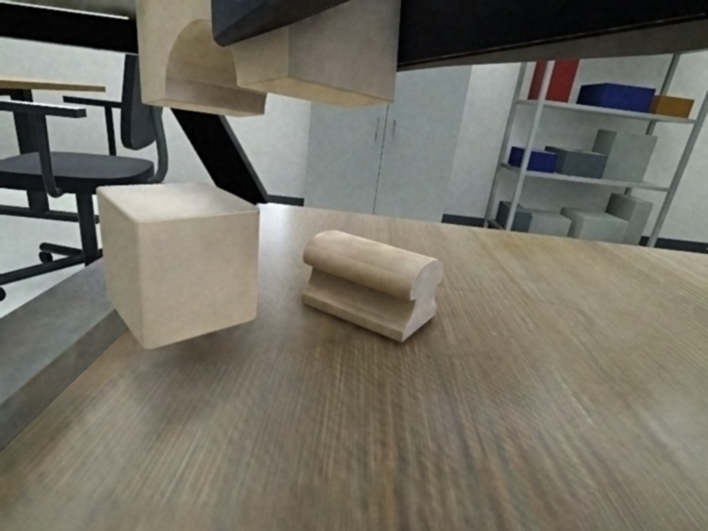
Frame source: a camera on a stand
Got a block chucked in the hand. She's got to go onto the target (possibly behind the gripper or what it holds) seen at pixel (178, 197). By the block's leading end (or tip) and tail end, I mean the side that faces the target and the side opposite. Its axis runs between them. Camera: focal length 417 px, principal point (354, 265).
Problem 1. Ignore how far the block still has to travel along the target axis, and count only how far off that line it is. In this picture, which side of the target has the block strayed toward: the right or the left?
It has strayed toward the right.
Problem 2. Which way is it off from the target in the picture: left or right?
Right
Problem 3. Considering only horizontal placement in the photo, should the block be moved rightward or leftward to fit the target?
It should be moved leftward.
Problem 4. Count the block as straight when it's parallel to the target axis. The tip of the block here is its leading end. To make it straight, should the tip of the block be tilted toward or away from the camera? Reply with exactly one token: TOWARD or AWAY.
AWAY
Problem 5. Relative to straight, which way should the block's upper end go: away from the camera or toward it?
Its upper end should go toward the camera.
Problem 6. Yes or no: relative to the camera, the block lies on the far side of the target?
Yes
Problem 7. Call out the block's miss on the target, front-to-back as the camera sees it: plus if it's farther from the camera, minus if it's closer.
+5 mm
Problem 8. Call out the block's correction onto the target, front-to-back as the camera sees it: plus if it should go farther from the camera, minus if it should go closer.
-5 mm
